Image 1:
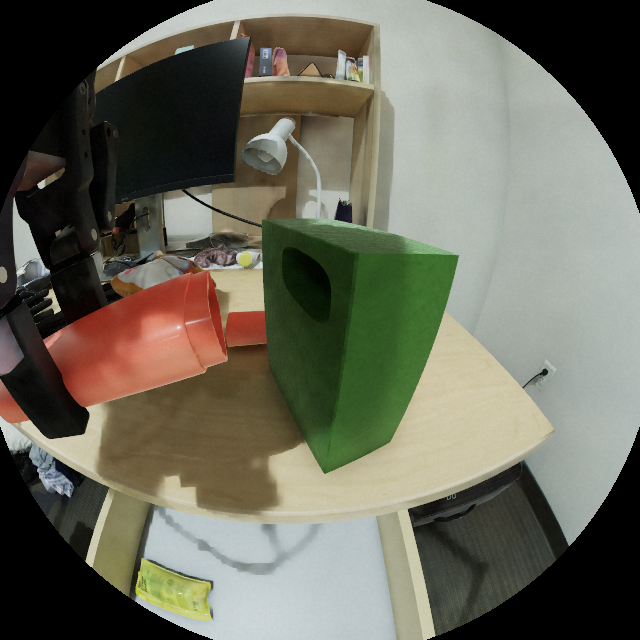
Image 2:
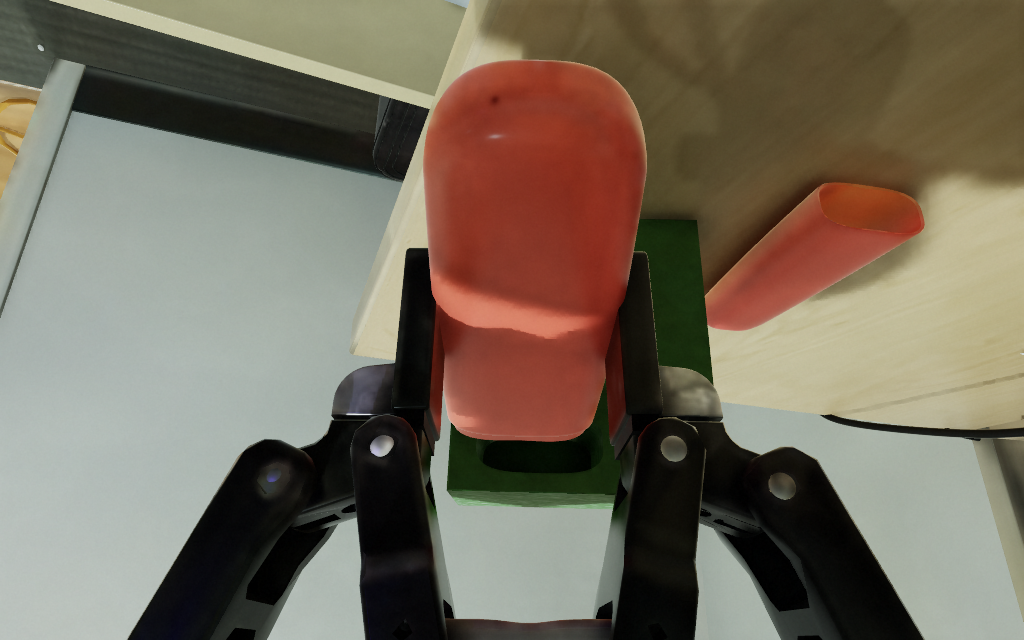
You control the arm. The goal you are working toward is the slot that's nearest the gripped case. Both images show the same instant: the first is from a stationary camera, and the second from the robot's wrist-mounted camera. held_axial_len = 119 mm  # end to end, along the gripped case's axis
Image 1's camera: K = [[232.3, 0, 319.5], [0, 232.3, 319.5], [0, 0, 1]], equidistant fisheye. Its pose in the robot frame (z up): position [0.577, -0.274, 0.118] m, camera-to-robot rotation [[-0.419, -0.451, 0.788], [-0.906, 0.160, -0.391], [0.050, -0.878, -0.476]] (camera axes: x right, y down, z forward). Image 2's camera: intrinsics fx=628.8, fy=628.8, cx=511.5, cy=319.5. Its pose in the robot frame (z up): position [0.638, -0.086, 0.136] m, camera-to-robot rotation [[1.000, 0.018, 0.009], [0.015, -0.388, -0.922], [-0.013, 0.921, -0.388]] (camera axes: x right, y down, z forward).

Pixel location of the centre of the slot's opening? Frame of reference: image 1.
(300, 279)

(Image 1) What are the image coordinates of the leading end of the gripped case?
(215, 307)

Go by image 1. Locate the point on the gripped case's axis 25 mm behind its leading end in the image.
(143, 332)

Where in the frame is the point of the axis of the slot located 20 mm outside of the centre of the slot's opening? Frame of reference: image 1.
(244, 287)

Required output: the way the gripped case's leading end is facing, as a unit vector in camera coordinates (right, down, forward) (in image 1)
[0.90, -0.30, 0.32]

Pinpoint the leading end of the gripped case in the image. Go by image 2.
(520, 413)

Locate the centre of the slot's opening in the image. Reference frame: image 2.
(539, 442)

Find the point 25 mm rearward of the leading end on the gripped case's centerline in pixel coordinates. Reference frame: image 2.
(522, 375)

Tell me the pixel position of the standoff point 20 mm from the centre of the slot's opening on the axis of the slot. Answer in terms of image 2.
(541, 429)

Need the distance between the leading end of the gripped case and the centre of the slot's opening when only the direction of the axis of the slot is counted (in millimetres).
30.3

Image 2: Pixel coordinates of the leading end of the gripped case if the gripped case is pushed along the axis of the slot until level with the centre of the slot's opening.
(520, 435)

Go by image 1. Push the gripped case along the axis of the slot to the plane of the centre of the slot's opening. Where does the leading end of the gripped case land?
(308, 293)

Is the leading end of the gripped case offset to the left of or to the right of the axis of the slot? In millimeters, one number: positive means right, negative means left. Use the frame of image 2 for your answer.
-6.7

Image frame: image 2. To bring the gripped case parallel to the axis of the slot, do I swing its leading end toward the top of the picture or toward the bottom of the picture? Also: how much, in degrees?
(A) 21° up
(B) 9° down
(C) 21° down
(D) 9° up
D

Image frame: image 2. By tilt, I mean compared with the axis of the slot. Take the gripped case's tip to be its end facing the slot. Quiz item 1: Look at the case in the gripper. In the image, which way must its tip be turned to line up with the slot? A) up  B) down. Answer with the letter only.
A

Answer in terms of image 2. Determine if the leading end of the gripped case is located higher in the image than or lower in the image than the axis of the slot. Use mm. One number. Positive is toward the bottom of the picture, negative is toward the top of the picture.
-2.6

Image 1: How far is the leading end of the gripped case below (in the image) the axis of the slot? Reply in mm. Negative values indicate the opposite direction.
4.9

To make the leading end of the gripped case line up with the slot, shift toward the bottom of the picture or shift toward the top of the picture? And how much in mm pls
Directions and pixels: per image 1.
4.9 mm up
